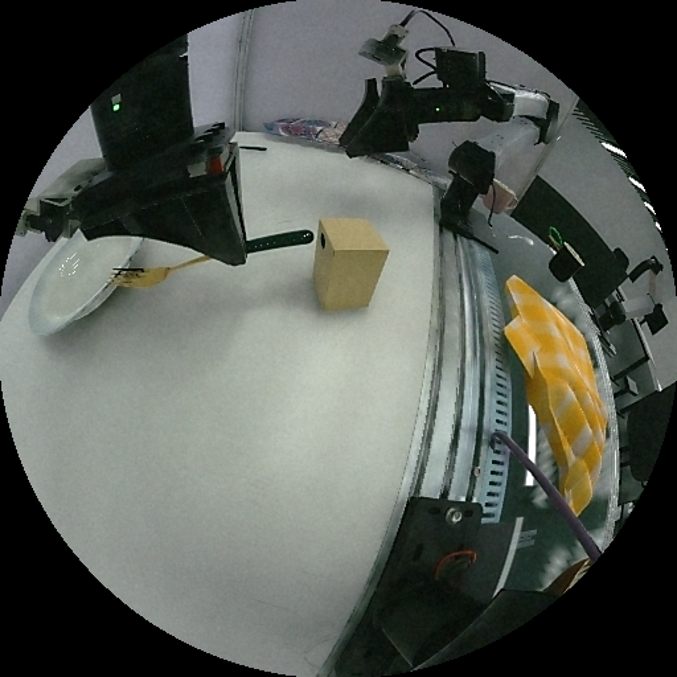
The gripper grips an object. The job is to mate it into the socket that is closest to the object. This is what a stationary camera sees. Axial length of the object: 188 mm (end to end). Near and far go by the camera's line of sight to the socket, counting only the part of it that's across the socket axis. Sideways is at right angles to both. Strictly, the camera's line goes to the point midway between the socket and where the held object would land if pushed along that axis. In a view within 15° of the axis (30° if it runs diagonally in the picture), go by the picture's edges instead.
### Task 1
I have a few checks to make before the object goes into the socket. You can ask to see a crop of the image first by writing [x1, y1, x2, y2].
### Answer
[220, 160, 360, 300]
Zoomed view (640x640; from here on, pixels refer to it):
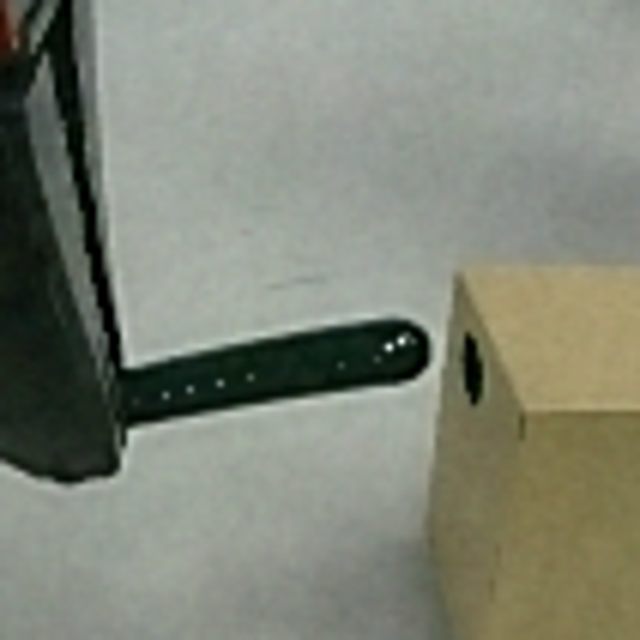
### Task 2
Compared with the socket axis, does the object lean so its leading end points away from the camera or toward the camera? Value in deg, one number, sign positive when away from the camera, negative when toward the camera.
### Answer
-6
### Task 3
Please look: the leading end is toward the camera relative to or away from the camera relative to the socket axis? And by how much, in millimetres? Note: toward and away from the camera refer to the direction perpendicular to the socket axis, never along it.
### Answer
Can't tell exactly from this view: probably between 19 mm toward and 1 mm toward. A closer look or another angle would help.
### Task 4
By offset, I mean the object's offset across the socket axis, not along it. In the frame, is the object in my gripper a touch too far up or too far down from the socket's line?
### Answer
up
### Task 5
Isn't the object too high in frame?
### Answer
Yes
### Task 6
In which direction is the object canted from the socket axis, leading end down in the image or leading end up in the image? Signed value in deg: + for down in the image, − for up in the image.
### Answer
-6
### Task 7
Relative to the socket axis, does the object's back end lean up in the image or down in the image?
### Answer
Down
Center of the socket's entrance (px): [471, 369]
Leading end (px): [431, 345]
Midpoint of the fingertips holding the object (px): [43, 435]
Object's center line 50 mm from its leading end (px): [148, 393]
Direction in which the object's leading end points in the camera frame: [0.97, -0.18, 0.15]
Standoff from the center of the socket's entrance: 8 mm
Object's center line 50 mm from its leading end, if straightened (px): [142, 366]
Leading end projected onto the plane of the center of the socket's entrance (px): [476, 344]
